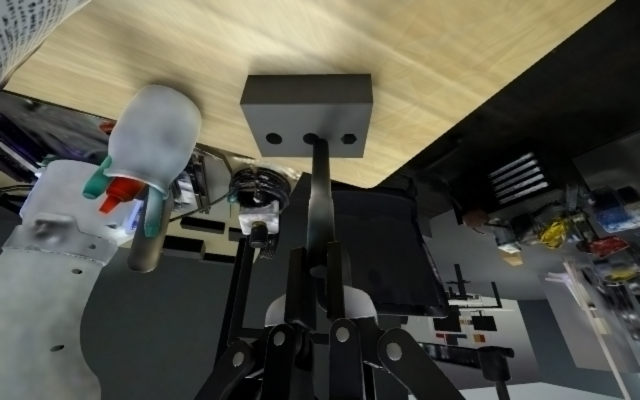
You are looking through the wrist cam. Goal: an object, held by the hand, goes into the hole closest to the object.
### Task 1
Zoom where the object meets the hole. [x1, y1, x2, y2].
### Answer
[260, 90, 360, 190]
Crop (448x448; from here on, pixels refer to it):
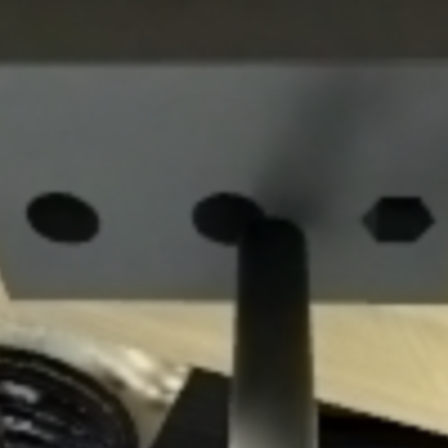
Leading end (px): (272, 247)
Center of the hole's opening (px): (228, 219)
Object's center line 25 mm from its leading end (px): (272, 310)
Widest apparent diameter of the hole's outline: 75 px
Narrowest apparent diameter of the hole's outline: 52 px
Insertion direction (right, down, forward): [0.05, -0.89, 0.46]
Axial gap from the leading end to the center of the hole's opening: 7.4 mm
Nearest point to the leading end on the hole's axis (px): (226, 246)
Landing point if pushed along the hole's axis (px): (274, 220)
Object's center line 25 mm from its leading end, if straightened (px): (267, 342)
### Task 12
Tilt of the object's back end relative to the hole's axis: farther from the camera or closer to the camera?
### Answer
Closer
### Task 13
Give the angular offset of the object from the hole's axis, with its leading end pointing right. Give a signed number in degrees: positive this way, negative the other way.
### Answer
-1
